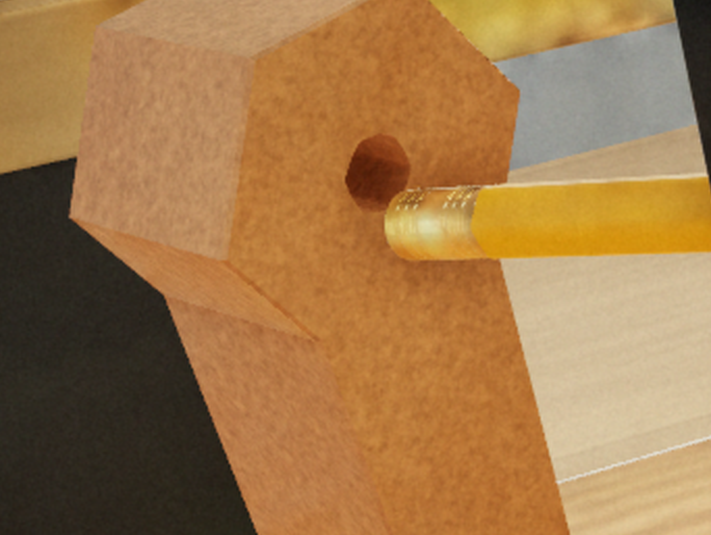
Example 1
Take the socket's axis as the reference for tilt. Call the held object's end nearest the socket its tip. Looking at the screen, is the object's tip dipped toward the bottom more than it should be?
Yes
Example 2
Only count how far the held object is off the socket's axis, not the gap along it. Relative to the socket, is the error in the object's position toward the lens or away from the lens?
Toward the lens
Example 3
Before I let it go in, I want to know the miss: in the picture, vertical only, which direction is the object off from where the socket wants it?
Down
